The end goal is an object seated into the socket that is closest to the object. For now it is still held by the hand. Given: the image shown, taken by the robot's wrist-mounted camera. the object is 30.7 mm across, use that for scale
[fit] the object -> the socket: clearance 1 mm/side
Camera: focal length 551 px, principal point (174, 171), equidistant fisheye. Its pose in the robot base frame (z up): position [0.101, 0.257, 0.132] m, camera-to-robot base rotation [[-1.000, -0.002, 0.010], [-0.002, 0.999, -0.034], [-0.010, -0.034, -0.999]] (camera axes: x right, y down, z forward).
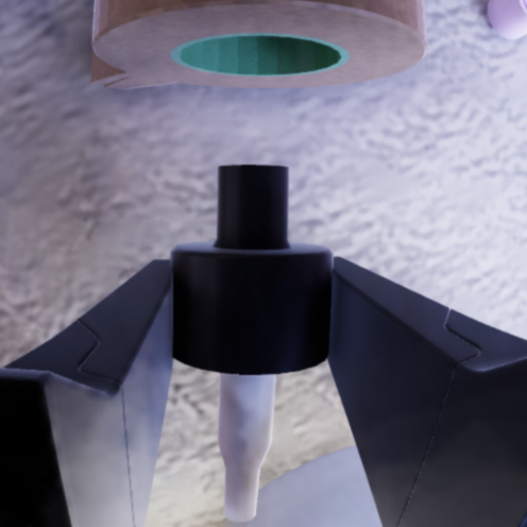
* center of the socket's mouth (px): (260, 58)
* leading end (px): (253, 167)
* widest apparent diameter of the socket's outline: 162 px
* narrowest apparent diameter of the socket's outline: 39 px
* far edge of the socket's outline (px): (259, 75)
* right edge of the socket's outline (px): (340, 59)
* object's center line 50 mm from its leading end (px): (245, 421)
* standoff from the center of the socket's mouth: 22 mm
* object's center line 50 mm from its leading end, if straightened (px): (243, 419)
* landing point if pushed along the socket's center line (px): (254, 52)
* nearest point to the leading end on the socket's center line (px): (259, 168)
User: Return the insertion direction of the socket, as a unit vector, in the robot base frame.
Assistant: [-0.02, -1.00, 0.00]
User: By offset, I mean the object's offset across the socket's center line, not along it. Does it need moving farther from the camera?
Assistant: Yes.
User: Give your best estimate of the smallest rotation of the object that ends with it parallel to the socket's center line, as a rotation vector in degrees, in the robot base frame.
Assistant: [-1, 0, 0]
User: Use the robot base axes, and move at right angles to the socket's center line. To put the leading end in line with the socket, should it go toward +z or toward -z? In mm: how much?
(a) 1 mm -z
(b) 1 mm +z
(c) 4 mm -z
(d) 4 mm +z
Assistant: c
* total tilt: 1°
